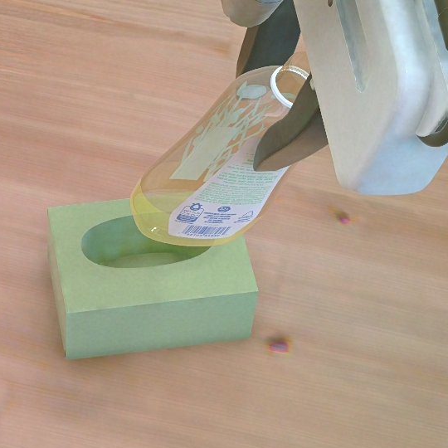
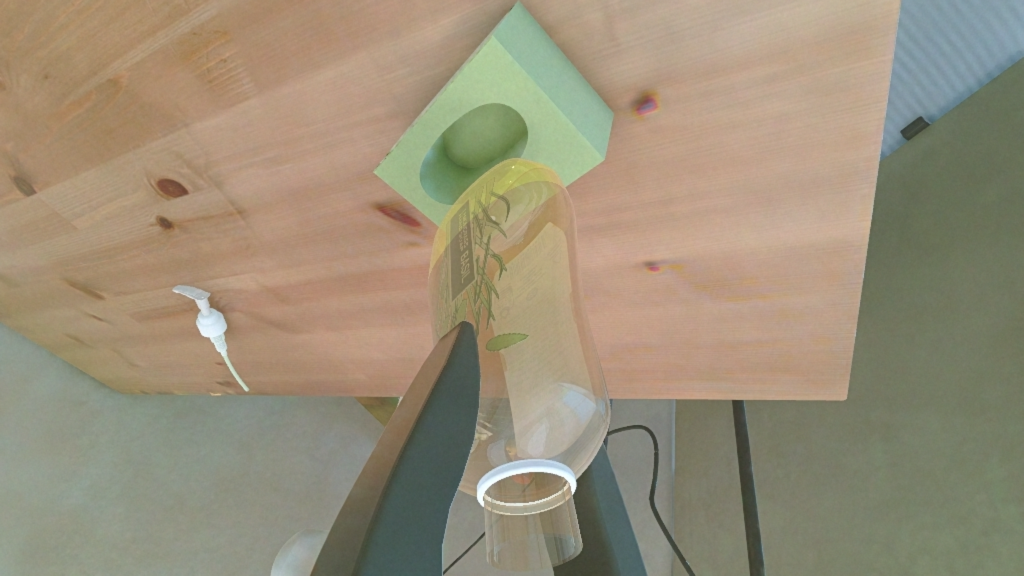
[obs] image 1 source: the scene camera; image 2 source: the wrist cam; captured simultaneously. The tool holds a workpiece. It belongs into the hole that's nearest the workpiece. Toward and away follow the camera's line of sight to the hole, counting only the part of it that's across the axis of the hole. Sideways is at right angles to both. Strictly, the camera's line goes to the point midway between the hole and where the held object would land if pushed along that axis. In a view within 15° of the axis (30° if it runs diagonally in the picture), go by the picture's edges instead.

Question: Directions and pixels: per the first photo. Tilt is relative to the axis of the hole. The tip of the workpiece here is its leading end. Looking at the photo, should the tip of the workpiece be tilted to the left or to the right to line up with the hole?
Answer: To the right.
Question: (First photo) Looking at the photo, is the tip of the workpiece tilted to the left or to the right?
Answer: To the left.
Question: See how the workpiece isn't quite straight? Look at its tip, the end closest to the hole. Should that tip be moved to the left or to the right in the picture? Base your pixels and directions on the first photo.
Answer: Right
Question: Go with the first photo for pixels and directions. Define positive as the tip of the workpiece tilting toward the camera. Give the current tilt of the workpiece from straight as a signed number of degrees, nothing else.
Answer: -4
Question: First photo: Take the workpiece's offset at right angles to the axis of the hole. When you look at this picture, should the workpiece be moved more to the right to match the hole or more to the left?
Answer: left
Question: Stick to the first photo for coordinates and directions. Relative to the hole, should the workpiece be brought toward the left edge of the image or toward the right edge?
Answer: It should be brought toward the left edge.
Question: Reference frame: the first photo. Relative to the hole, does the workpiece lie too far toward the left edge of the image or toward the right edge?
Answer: It lies too far toward the right edge.
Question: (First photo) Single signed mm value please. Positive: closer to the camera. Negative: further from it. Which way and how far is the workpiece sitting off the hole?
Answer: 13.7
